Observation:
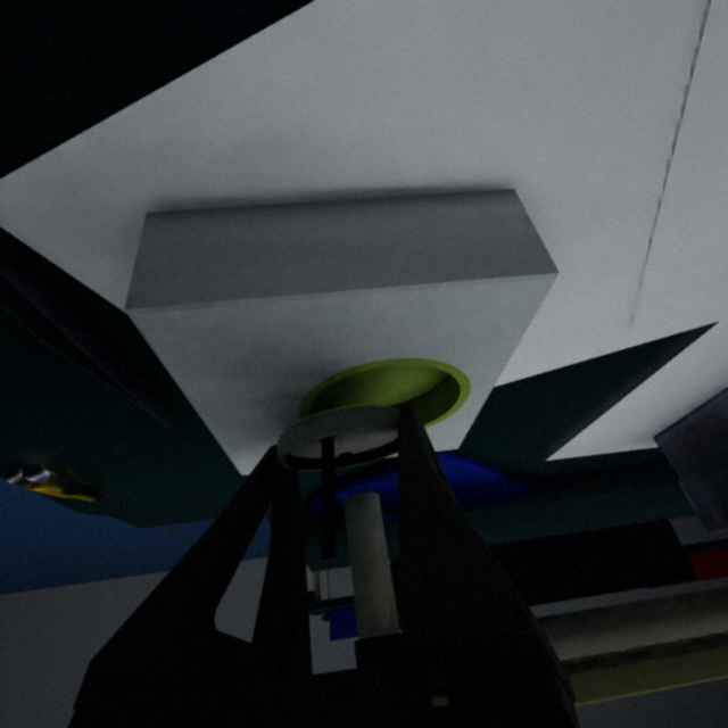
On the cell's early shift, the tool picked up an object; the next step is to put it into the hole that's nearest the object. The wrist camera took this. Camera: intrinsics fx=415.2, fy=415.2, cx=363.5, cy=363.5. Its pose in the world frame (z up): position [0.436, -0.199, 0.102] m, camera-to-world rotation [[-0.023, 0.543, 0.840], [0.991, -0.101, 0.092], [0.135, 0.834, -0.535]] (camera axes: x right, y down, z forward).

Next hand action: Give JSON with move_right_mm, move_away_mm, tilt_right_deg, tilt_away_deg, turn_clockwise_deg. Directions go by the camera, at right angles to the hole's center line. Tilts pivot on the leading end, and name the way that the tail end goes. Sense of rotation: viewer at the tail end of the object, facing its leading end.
{"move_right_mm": 15.6, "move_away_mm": -2.5, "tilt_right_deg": -2, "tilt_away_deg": -7, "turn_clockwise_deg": 0}
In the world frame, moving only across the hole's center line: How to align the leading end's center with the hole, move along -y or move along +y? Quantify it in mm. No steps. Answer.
15 mm +y
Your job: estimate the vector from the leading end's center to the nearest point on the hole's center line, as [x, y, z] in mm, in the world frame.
[-3.9, 15.3, 0.0]
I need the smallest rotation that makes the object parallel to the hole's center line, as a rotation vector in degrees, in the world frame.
[3, -6, 0]
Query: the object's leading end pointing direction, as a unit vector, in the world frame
[-0.11, -0.05, -0.99]
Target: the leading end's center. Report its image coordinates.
x=344, y=427
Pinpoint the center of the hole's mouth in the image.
x=385, y=406
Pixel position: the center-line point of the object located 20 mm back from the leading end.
x=353, y=484
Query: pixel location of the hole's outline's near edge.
x=383, y=366
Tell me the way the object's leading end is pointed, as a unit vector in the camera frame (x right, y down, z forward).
[-0.18, -0.88, 0.43]
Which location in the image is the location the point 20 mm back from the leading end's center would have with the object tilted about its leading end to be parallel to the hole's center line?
x=350, y=483
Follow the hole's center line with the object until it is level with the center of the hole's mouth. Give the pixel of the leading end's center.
x=342, y=415
